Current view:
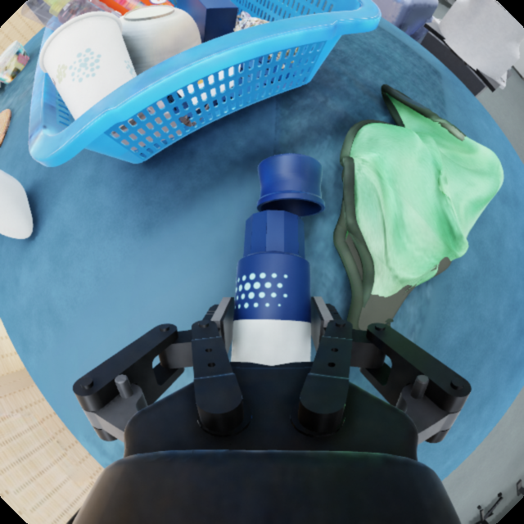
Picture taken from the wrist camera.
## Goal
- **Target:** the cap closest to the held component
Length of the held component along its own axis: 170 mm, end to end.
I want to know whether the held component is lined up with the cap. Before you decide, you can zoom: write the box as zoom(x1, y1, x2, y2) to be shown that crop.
zoom(140, 100, 410, 370)
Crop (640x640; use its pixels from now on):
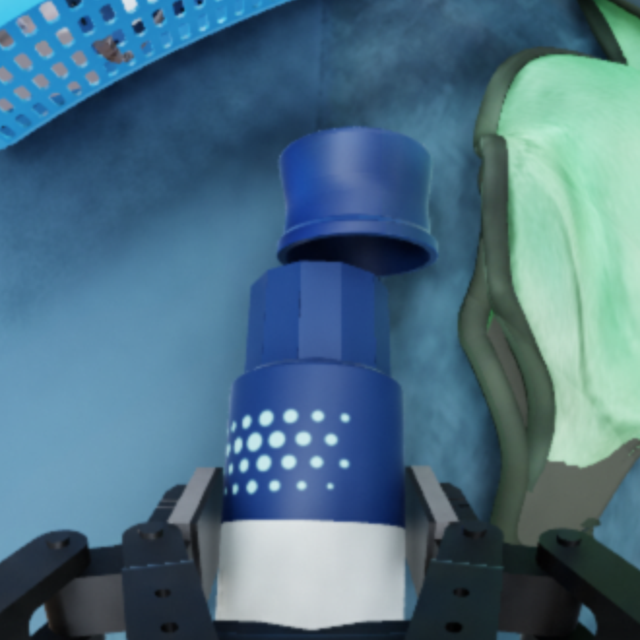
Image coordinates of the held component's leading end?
(319, 295)
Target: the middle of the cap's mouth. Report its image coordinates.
(357, 258)
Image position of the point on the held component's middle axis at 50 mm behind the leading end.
(315, 459)
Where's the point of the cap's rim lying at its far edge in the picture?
(355, 276)
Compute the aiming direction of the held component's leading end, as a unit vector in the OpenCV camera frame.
[0.04, -0.94, 0.33]
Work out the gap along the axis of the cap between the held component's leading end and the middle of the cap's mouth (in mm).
10.1 mm
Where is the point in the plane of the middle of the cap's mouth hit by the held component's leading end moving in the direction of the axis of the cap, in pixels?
(319, 263)
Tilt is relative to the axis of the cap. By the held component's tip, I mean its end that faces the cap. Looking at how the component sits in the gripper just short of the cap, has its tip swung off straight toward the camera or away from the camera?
Its tip has swung 15° away from the camera.
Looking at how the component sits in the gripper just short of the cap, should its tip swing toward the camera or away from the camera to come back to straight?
Its tip should swing 15° toward the camera.
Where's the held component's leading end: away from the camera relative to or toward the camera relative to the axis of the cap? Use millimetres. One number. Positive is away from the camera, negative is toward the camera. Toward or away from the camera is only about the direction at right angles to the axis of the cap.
5.4
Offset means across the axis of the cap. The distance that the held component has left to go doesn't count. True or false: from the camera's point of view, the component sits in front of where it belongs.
False
